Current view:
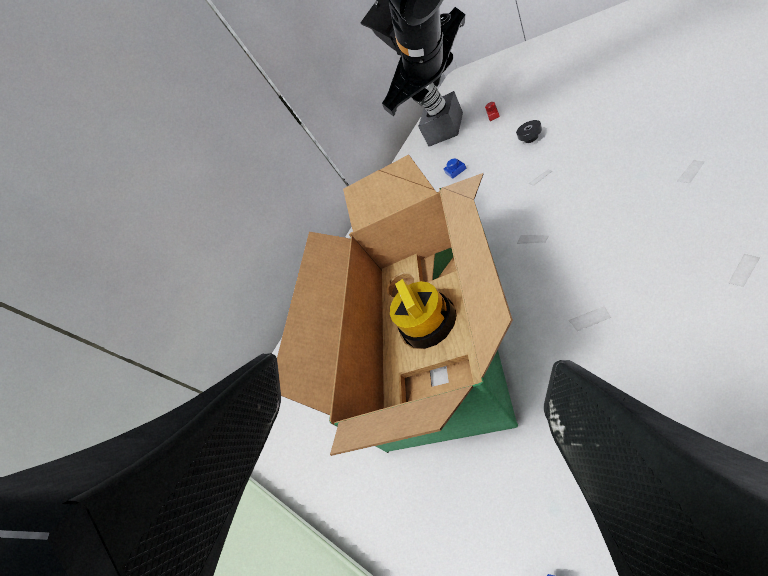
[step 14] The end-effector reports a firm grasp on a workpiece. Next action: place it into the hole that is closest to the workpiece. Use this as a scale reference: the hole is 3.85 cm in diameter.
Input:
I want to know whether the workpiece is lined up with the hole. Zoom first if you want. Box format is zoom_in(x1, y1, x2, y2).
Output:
zoom_in(370, 60, 470, 160)
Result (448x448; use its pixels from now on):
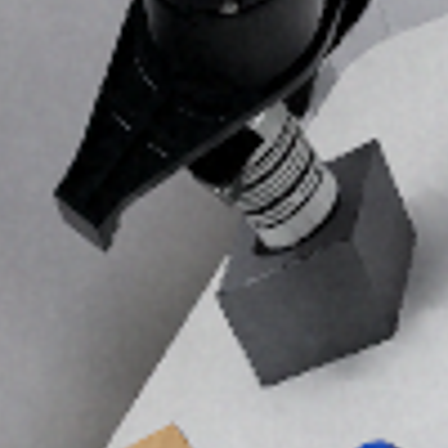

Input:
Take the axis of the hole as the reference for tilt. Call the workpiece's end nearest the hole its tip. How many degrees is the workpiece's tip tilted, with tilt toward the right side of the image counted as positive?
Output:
9°

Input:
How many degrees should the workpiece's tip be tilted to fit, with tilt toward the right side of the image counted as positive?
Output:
-9°

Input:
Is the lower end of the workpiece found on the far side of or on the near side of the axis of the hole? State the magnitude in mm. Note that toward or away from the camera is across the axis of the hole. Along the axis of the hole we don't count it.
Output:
Can't tell exactly from this view: probably between 15 mm to the near side and 4 mm to the far side. A closer look or another angle would help.

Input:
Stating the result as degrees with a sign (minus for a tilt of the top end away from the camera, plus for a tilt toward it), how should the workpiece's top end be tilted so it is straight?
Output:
-8°

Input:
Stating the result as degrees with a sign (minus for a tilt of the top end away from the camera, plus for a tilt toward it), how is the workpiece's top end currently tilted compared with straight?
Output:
+8°

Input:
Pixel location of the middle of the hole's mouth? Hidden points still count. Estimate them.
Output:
(296, 225)

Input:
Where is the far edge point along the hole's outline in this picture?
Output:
(288, 208)

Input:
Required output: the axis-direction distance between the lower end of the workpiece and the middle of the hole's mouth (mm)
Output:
5 mm

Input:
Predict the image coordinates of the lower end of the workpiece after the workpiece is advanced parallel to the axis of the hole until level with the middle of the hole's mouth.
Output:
(305, 223)
